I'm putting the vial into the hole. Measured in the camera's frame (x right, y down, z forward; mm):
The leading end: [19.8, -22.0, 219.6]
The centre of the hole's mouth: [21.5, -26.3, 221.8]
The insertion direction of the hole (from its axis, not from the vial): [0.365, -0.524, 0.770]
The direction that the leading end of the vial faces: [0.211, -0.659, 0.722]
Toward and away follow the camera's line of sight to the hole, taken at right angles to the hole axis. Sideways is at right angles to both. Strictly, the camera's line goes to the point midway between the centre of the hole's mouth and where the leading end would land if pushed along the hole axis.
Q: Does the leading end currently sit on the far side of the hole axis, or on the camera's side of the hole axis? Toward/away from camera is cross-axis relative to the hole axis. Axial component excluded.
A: Far side

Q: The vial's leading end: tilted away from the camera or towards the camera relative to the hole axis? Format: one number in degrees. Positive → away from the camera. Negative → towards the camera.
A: -3

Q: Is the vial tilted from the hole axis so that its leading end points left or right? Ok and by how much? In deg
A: Left, 12 degrees
